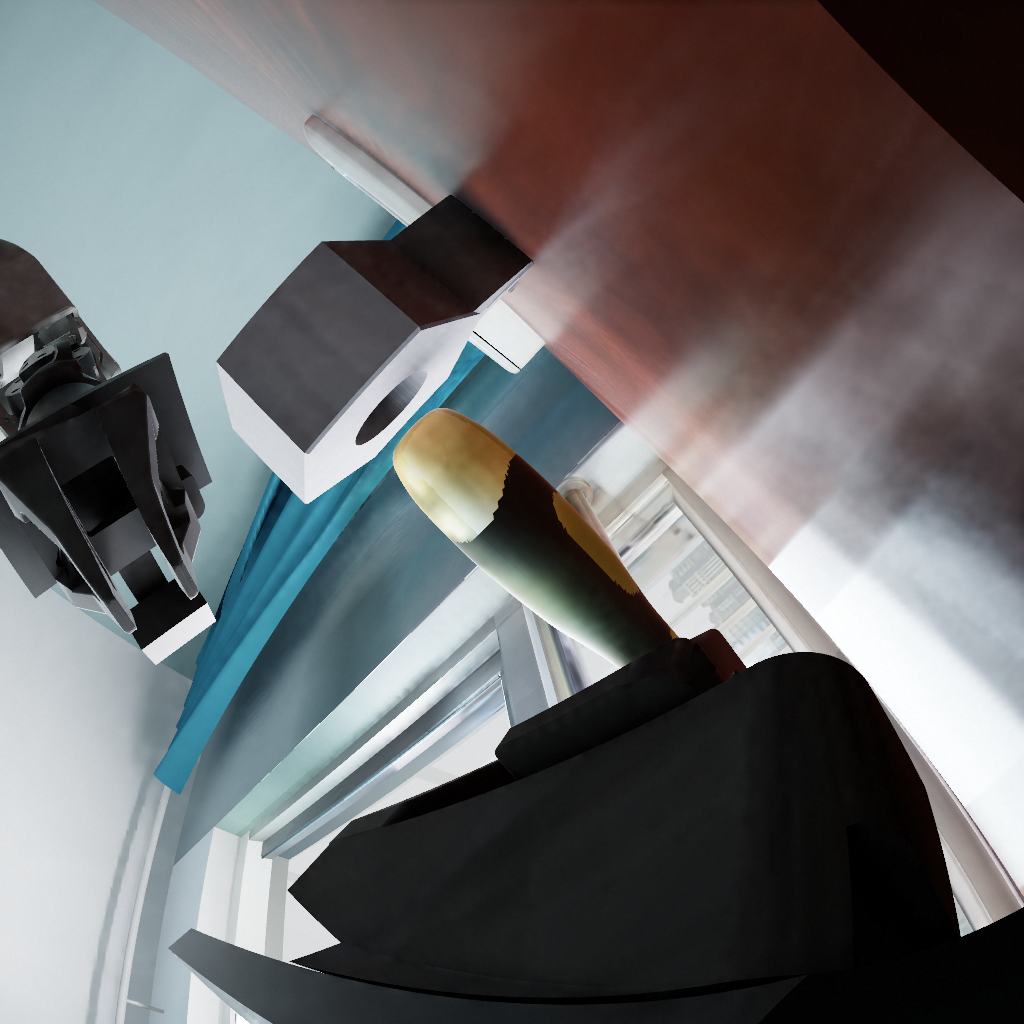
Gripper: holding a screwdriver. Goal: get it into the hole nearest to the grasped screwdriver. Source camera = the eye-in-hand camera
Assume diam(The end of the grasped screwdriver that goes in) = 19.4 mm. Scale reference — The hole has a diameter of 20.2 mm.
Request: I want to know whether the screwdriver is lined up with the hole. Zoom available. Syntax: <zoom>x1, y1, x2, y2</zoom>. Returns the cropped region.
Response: <zoom>280, 290, 710, 720</zoom>
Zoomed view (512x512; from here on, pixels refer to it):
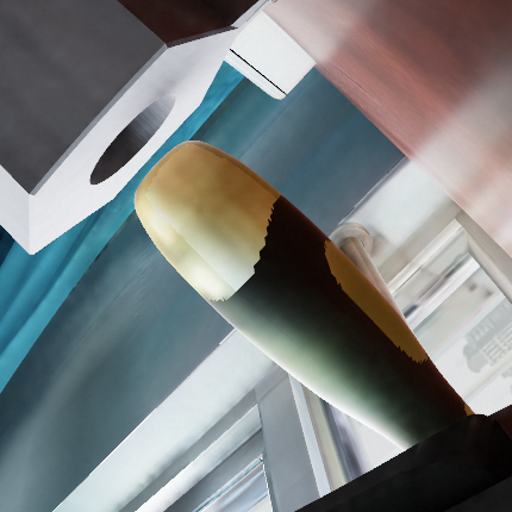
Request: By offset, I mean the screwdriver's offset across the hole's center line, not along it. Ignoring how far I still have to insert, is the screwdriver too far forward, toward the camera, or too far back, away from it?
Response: It's too far forward.
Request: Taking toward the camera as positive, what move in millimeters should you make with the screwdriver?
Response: -4 mm
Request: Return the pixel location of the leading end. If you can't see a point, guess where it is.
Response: (155, 164)
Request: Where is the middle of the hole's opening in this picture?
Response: (133, 139)
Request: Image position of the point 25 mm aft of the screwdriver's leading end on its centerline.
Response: (271, 272)
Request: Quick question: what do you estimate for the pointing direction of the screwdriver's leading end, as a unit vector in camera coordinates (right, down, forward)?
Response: [-0.73, -0.68, -0.10]
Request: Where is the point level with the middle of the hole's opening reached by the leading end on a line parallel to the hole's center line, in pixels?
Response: (127, 138)
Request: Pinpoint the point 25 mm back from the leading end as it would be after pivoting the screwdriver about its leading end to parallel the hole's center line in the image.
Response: (271, 272)
